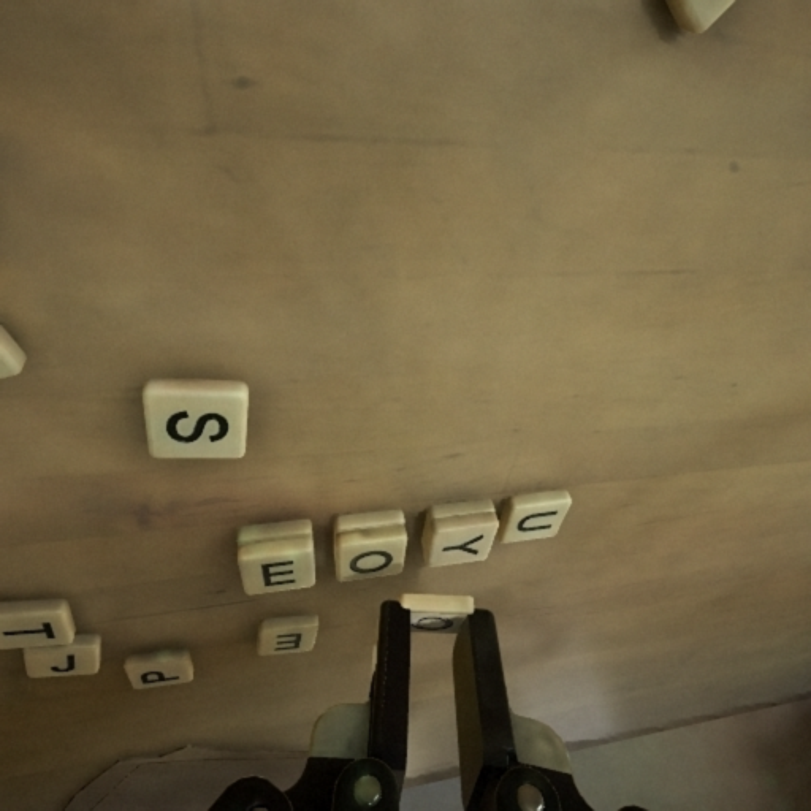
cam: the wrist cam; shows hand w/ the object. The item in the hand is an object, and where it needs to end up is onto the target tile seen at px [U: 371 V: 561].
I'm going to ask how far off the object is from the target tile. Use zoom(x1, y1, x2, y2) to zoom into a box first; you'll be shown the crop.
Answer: zoom(240, 450, 560, 770)
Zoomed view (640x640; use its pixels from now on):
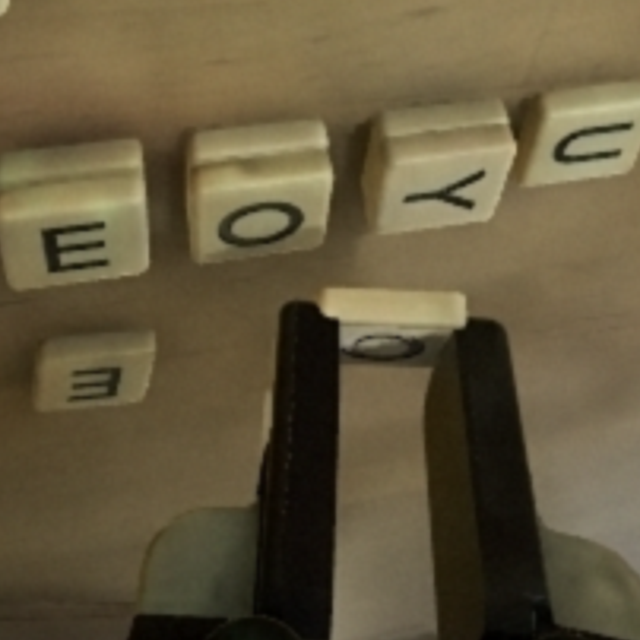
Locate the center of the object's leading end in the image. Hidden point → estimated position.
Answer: (383, 313)
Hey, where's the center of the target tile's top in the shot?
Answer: (262, 223)
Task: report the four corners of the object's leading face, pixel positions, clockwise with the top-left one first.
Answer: (316, 285), (467, 291), (444, 337), (308, 332)
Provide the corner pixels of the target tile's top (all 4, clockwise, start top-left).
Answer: (191, 193), (336, 174), (325, 249), (191, 268)
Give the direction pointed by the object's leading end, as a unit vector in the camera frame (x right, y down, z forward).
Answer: [0.02, -0.79, 0.61]
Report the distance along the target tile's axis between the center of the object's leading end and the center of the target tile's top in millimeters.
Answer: 13.5 mm
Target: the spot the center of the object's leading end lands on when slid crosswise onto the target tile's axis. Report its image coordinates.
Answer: (278, 317)
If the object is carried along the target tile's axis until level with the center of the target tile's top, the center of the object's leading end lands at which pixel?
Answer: (361, 222)
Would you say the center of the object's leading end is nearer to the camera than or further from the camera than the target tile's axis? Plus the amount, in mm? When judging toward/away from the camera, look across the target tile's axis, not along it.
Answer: further, 6.1 mm
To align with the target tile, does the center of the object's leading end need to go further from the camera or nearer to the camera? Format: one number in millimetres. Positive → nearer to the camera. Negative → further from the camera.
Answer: 6.1
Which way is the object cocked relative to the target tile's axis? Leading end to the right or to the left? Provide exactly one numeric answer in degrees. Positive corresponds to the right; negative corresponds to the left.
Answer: 13
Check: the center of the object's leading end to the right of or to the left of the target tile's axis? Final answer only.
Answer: right
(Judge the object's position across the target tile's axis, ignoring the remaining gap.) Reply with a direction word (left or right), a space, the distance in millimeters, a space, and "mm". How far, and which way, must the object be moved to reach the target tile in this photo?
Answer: left 13.4 mm
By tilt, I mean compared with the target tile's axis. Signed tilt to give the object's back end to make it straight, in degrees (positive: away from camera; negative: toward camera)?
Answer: -7°
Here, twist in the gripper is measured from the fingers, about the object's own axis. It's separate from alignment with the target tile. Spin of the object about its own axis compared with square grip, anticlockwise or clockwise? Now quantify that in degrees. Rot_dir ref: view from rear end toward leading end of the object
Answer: anticlockwise, 3 deg
